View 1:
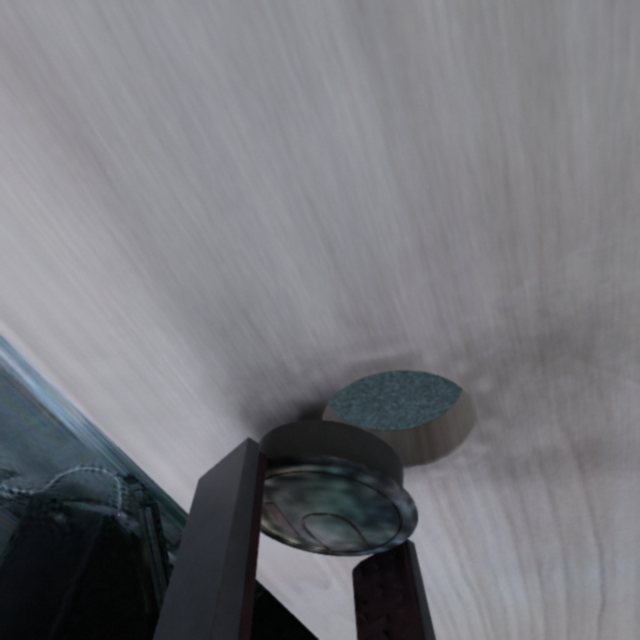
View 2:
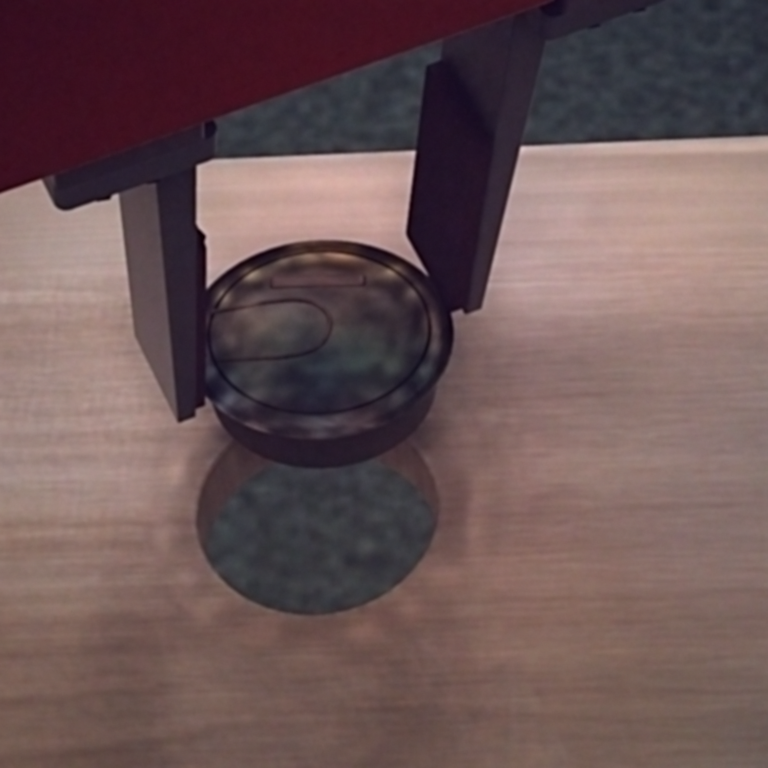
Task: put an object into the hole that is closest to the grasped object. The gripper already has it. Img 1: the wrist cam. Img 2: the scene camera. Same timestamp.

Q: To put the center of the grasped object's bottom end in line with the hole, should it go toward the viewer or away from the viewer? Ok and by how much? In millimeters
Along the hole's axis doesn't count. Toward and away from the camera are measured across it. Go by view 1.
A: toward, 3.8 mm

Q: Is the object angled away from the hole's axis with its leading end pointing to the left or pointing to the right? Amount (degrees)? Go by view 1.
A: right, 8 deg

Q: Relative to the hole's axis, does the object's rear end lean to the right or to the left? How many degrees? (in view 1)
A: left, 8 deg

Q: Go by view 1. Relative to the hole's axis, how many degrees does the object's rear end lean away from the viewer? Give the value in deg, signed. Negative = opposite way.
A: 1

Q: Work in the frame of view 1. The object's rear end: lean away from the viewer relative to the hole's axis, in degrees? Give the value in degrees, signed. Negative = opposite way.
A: 1

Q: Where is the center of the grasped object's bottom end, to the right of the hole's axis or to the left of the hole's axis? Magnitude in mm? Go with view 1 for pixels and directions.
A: left, 20.8 mm

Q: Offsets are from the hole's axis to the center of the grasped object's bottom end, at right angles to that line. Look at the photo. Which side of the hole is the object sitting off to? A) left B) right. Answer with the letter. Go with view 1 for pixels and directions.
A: A
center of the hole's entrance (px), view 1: (397,425)
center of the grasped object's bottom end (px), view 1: (328,466)
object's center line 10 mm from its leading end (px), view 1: (323,498)
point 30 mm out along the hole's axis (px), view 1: (410,521)
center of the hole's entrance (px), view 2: (316,508)
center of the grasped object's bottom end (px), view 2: (323,382)
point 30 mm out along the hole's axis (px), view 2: (302,419)
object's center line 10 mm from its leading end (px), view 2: (320,346)
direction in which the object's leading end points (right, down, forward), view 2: [0.04, 0.67, 0.74]
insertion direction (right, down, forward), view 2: [0.06, 0.56, 0.82]
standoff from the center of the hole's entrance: 10.4 mm
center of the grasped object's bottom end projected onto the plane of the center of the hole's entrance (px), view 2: (328,413)
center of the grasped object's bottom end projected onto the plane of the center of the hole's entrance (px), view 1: (328,436)
